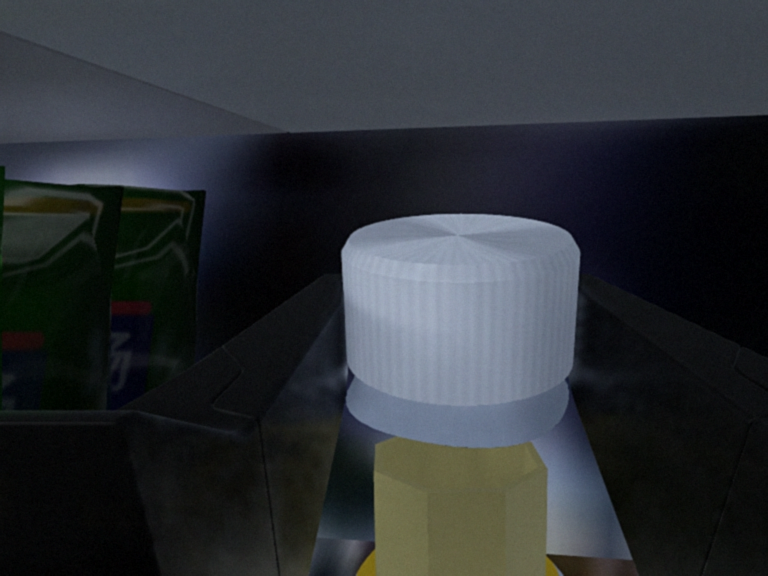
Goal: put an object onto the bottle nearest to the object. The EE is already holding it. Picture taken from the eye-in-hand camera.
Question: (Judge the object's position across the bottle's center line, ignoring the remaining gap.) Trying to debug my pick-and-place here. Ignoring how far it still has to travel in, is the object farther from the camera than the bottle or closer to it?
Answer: Closer
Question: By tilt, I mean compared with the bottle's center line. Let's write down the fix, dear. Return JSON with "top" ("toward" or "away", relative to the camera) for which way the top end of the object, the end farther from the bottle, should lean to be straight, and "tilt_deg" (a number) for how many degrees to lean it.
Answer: {"top": "away", "tilt_deg": 10}
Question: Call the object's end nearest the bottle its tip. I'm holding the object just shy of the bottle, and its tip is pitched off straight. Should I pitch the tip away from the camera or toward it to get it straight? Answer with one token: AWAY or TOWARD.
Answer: TOWARD
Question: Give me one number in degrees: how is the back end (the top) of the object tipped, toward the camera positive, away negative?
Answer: +10°
